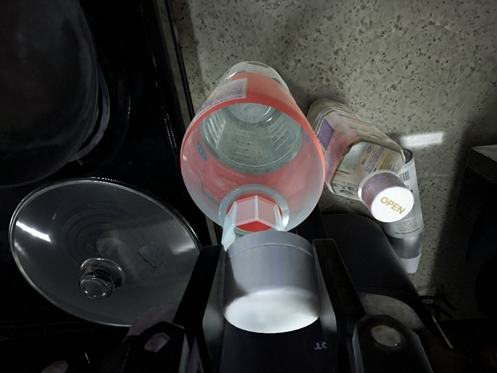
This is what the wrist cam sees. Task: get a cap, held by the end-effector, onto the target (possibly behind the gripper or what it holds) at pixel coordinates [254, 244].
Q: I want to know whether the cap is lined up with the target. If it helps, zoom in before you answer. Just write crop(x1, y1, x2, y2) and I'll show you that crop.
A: crop(160, 150, 340, 330)
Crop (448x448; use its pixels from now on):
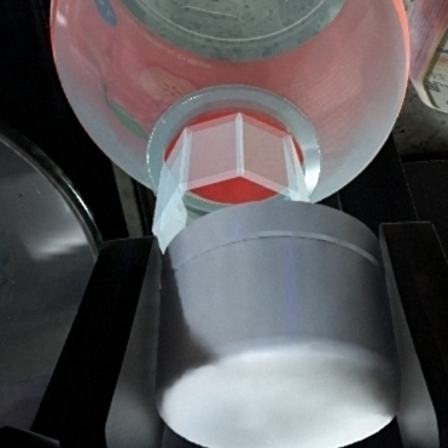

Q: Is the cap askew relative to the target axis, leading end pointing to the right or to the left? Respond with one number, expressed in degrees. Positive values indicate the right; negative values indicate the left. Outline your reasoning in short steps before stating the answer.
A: Leading end at [271, 267]
20 mm back along its center line: [282, 408]
If it were straight, that would be at [280, 383]
The difference has a component of 2.5 px to the right
At about 8.43 px/mm, that's 2.5 / 8.43 = 0.3 mm
Its tail end leans asin(0.3 / 20) = 1° that way, so its leading end points to the left
Answer: -1

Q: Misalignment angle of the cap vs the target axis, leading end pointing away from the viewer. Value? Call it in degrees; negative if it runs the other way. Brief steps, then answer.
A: Leading end at [271, 267]
20 mm back along its center line: [282, 408]
If it were straight, that would be at [280, 383]
The difference has a component of 29.8 px away from the viewer
At about 5.82 px/mm, that's 29.8 / 5.82 = 5.1 mm
Its tail end leans asin(5.1 / 20) = 15° that way, so its leading end points toward the viewer
Answer: -15

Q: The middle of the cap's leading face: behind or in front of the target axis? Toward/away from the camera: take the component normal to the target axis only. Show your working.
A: Leading end at [271, 267], target at [233, 236]
Gap along the axis ≈ 12.1 mm
Pushed straight on, it lands at [268, 214]
Its miss has a component of 21.1 px toward the viewer
Scale that way ≈ 5.1 px/mm
Offset = 21.1 / 5.1 = 4.1 mm
Answer: In front

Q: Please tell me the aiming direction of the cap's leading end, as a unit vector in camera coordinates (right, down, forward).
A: [-0.01, -0.68, 0.74]

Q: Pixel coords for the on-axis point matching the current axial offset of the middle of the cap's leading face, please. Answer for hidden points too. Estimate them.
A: [233, 290]

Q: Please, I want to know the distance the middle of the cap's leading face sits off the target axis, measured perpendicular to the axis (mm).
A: 6.9 mm
